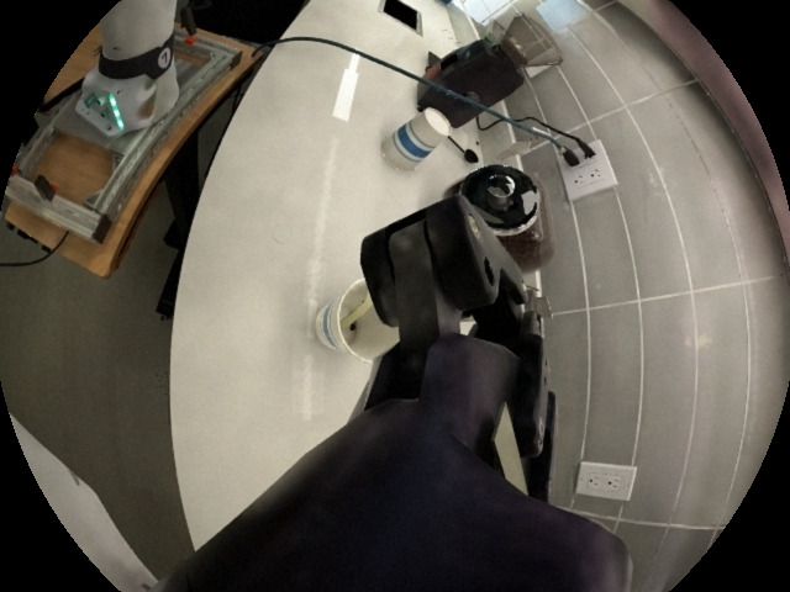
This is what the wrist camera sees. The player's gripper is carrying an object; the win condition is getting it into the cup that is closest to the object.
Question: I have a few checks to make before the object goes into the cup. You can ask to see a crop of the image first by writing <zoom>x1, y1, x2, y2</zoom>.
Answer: <zoom>300, 250, 440, 390</zoom>
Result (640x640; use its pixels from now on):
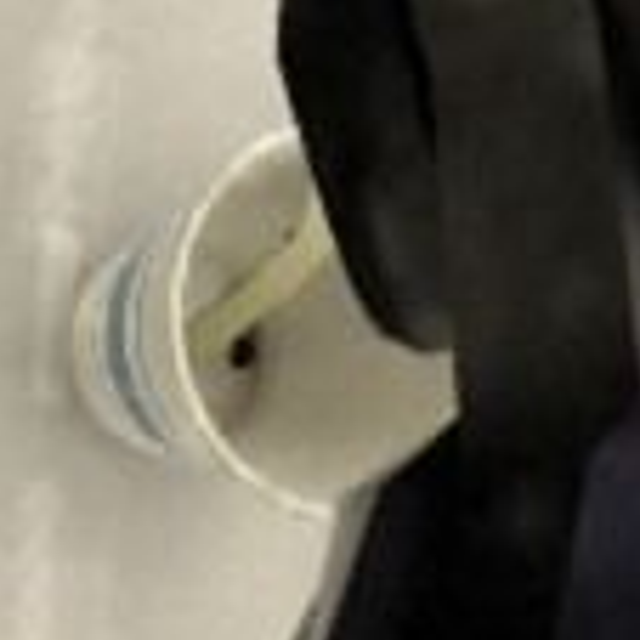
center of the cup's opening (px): (357, 318)
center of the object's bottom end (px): (356, 314)
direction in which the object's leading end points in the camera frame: [-0.56, 0.10, 0.82]
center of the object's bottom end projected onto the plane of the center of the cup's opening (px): (353, 314)
